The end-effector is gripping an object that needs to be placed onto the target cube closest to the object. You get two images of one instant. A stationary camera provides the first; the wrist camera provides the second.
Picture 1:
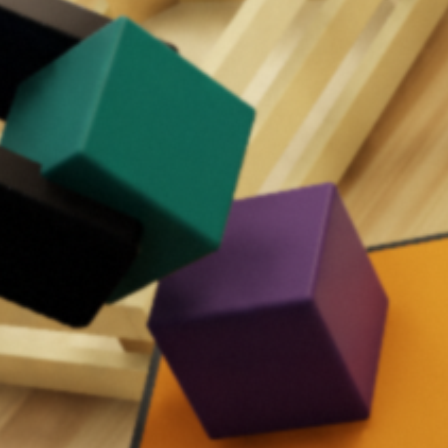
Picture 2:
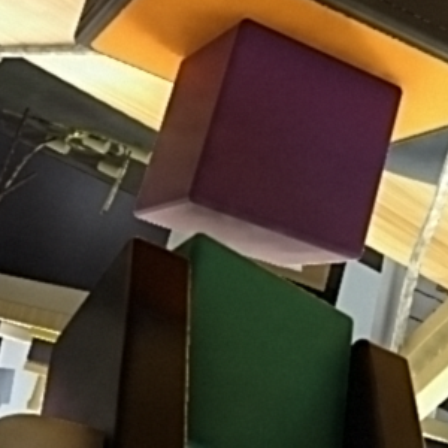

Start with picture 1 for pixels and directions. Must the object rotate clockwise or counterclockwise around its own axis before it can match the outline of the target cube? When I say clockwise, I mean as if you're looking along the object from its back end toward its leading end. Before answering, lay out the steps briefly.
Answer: Across its leading end, its midline runs from (163, 281) to (202, 142)
Matched to the target cube, that would run from (171, 276) to (194, 147)
So it's rolled about 9° clockwise
Answer: Counterclockwise
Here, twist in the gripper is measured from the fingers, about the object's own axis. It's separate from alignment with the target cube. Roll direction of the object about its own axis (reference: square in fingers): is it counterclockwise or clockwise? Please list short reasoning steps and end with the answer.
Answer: Across its leading end, its midline runs from (163, 281) to (202, 142)
Square in the fingers, that would run from (169, 277) to (196, 146)
So it's rolled about 7° clockwise
Answer: Clockwise
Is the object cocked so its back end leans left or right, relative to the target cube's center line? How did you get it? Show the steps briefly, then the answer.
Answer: Leading end at (183, 210)
20 mm back along its center line: (74, 135)
If it were straight, that would be at (128, 104)
The difference has a component of 62.3 px left
At about 7.32 px/mm, that's 62.3 / 7.32 = 8.5 mm
Its back end leans asin(8.5 / 20) = 25° that way, so its leading end points right
Answer: Left
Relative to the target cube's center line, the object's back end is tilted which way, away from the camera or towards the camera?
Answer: Away
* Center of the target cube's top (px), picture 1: (239, 251)
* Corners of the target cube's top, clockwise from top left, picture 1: (174, 208), (335, 177), (311, 299), (142, 326)
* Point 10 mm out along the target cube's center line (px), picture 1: (213, 200)
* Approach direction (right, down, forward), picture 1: [0.45, 0.71, 0.54]
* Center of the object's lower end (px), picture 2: (221, 309)
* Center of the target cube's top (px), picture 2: (241, 238)
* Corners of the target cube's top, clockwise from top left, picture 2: (129, 215), (188, 199), (364, 262), (282, 268)
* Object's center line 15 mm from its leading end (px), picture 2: (200, 415)
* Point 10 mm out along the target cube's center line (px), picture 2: (221, 308)
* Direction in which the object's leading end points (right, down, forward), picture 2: [0.10, -0.76, 0.64]
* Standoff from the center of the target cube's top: 10.5 mm
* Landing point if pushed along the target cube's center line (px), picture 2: (243, 232)
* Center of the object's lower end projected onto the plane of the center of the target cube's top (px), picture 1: (210, 263)
